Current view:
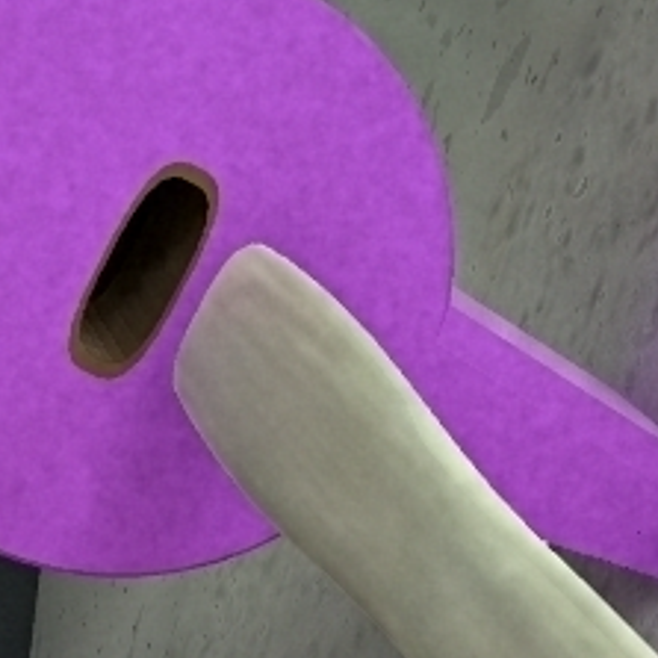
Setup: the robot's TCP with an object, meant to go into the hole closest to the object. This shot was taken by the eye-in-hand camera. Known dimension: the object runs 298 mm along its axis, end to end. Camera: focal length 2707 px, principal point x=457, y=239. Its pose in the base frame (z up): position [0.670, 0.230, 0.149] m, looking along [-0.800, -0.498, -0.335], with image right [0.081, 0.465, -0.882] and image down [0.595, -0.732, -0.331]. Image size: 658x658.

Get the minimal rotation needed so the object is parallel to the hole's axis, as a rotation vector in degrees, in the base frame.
[2, -4, 2]
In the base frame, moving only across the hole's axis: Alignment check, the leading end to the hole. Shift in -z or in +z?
+z
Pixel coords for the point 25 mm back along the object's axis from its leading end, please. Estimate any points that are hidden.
x=278, y=384
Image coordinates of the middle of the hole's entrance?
x=143, y=271
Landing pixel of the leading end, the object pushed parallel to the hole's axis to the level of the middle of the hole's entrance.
x=183, y=270
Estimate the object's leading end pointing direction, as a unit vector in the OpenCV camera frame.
[-0.33, -0.27, 0.91]
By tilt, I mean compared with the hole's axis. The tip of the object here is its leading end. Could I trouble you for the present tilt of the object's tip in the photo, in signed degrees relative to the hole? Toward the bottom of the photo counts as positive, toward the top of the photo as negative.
-3°
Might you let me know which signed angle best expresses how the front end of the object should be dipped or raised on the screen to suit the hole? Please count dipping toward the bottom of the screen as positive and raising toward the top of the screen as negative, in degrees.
+3°
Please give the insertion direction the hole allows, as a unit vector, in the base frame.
[-0.90, -0.44, 0.00]
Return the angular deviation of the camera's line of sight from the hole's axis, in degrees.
16
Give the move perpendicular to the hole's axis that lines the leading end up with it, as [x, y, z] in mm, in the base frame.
[0.7, -1.5, 4.3]
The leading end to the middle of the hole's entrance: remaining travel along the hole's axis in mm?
18.9 mm
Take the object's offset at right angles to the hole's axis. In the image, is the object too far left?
No
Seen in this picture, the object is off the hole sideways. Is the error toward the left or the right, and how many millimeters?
Toward the right, 4.6 mm
